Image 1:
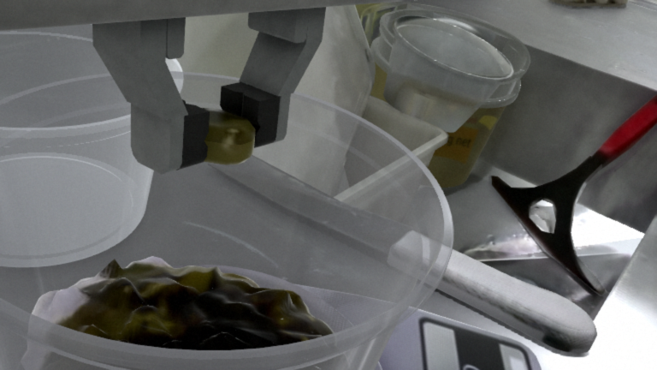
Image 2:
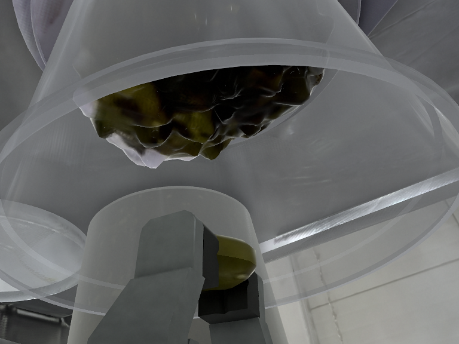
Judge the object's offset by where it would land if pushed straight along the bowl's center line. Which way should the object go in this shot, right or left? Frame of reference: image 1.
It should go left.
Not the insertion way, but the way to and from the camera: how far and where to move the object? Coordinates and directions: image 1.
8.3 mm closer to the camera
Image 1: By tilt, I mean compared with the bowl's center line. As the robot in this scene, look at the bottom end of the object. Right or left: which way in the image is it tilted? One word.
right
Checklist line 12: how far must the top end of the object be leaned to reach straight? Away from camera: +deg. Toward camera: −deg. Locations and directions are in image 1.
-7°
